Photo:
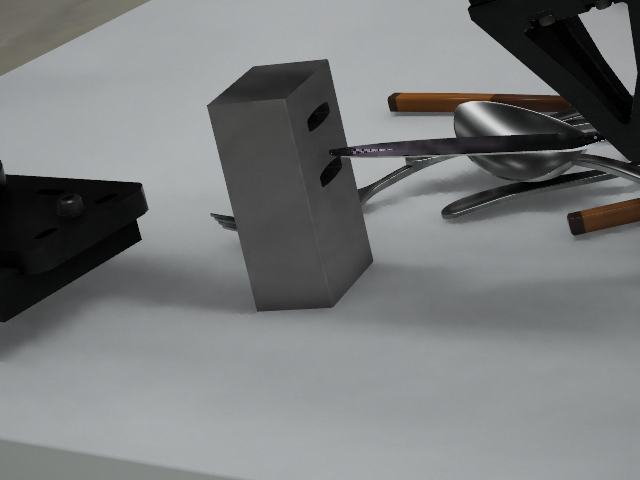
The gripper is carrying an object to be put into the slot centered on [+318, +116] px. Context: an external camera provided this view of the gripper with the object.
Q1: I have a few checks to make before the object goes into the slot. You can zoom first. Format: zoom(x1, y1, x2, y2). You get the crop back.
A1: zoom(250, 0, 480, 230)
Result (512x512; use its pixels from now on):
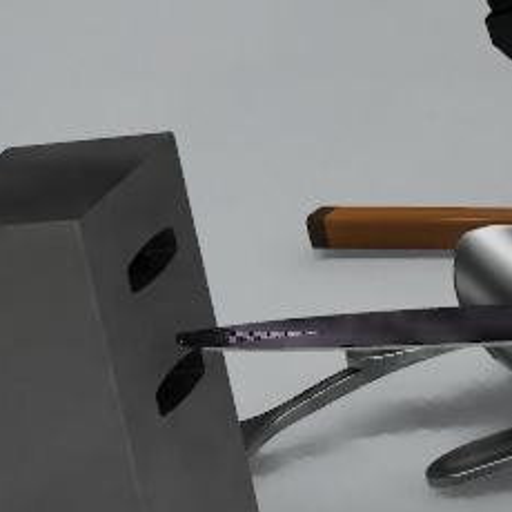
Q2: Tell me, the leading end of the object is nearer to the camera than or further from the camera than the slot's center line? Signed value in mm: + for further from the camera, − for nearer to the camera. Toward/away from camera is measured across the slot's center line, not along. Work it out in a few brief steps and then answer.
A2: Leading end at [174, 338], slot at [152, 259]
Gap along the axis ≈ 5.6 mm
Pushed straight in, it lands at [144, 340]
Its miss has a component of 15.1 px nearer to the camera
Scale that way ≈ 2.49 px/mm
Offset = 15.1 / 2.49 = 6.1 mm
So: -6.1
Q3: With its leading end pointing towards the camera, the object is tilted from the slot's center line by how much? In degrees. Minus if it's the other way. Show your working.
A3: Leading end at [174, 338]
50 mm back along its center line: [456, 327]
If it were straight, that would be at [451, 315]
The difference has a component of 4.7 px further from the camera
At about 2.25 px/mm, that's 4.7 / 2.25 = 2.1 mm
Its rear end leans asin(2.1 / 50) = 2° that way, so its leading end points nearer to the camera
So: +2
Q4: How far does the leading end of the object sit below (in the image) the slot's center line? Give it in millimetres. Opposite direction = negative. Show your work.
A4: Leading end at [174, 338], slot at [152, 259]
Gap along the axis ≈ 5.6 mm
Pushed straight in, it lands at [144, 340]
Its miss has a component of 80.3 px toward the bottom of the picture
Scale that way ≈ 5.94 px/mm
Offset = 80.3 / 5.94 = 13.5 mm
So: +13.5
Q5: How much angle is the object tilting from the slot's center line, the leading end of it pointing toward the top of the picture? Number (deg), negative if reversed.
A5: +2
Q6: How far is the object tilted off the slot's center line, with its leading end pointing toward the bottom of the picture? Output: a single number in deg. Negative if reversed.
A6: -2
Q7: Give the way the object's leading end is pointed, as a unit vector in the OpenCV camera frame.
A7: [-0.92, 0.02, 0.38]
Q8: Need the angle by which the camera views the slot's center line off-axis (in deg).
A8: 65°
